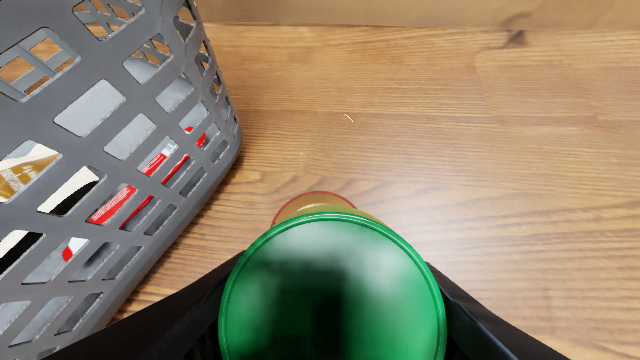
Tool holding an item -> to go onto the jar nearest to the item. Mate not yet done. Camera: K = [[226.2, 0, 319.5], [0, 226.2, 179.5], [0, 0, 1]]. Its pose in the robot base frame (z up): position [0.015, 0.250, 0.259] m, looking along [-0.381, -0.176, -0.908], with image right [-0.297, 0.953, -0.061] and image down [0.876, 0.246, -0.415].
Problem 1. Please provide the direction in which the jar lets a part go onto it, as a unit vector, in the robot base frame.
[0.00, 0.00, -1.00]
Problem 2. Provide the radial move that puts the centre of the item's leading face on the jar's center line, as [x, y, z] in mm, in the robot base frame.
[-24.2, -15.2, 0.0]
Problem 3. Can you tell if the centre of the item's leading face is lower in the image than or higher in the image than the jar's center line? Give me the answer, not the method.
Lower
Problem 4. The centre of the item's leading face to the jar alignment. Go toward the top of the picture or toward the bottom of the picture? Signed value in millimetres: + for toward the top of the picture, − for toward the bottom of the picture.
+27.6
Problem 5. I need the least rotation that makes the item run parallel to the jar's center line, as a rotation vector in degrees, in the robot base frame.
[8, -22, 0]
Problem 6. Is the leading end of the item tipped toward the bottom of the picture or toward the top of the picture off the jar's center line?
Up
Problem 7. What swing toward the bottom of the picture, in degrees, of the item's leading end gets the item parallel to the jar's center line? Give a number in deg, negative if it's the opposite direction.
+23
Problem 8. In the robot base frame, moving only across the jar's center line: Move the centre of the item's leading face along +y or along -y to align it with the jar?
-y
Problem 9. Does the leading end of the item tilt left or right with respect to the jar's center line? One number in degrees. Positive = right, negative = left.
-1
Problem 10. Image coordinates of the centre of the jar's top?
(317, 237)
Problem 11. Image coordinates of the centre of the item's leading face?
(329, 293)
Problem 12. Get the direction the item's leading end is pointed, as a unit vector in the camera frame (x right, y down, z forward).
[0.04, 0.03, 1.00]
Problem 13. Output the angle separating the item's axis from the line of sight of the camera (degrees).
25
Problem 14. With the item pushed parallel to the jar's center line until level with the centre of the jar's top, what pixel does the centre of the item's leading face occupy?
(331, 290)
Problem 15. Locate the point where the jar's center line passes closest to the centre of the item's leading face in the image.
(311, 222)
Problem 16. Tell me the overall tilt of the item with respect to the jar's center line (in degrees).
23
